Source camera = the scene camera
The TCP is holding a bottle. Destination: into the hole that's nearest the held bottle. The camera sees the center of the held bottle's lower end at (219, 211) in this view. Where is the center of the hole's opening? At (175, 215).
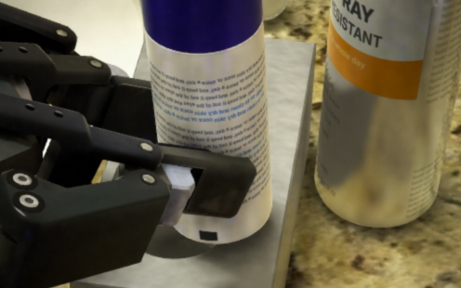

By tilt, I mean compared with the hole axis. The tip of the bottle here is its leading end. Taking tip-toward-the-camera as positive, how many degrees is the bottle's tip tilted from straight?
6 degrees

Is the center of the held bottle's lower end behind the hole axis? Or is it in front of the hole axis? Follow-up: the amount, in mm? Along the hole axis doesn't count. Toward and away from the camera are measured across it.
in front, 2.4 mm

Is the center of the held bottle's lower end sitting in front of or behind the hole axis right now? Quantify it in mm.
in front, 2.4 mm

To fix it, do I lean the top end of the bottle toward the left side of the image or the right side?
Right side

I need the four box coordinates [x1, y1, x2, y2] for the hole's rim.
[118, 173, 231, 258]

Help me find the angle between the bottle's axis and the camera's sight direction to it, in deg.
47°

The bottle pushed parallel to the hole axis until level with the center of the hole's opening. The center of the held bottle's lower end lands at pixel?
(219, 219)

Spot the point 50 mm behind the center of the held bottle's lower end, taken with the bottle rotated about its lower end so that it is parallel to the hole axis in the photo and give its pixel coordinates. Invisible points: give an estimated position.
(220, 110)
